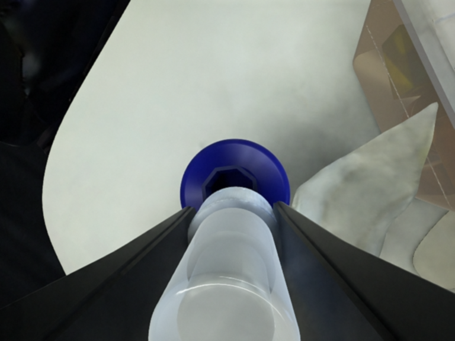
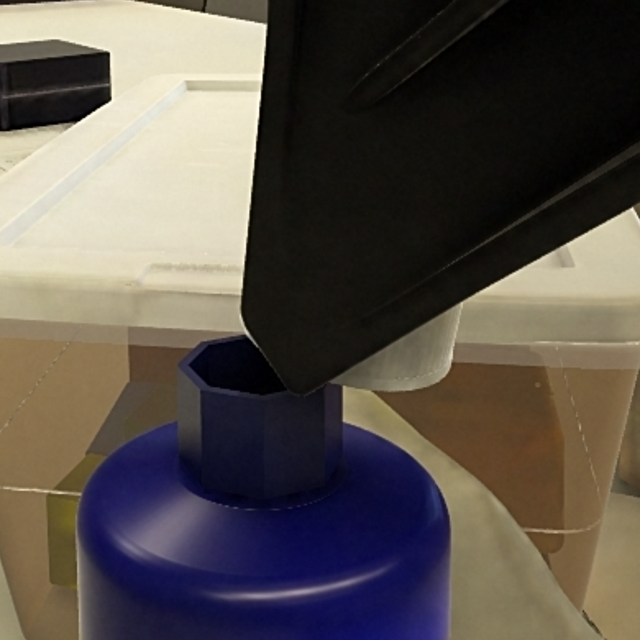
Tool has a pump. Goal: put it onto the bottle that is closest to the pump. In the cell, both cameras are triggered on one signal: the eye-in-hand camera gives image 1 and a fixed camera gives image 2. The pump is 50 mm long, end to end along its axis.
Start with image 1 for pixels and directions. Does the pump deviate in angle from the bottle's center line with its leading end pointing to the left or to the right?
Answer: left

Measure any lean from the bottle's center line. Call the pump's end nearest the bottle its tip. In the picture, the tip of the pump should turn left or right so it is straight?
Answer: right

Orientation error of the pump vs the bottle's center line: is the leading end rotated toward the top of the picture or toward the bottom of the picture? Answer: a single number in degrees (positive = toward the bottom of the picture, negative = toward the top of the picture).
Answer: -11

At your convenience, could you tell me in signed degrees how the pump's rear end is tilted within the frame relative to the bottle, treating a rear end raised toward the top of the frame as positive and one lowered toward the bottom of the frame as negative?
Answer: -11°

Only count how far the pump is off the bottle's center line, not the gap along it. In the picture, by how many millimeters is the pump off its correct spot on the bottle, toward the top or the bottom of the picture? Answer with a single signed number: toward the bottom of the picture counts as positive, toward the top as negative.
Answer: +11.2 mm
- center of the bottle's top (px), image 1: (229, 193)
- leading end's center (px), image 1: (235, 226)
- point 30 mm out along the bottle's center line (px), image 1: (218, 194)
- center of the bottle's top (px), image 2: (259, 364)
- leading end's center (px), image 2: (344, 337)
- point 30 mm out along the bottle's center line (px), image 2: (256, 145)
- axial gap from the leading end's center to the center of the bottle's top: 5.0 mm
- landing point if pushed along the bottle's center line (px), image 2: (344, 373)
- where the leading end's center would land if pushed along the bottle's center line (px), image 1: (236, 224)

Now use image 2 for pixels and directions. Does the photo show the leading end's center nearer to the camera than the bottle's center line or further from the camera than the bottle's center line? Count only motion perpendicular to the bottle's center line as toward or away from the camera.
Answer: nearer

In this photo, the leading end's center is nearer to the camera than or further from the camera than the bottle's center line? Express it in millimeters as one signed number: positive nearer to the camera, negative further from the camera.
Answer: 2.4

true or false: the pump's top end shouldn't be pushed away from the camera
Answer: false

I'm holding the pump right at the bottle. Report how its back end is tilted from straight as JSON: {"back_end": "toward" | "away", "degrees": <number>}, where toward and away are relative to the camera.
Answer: {"back_end": "toward", "degrees": 3}
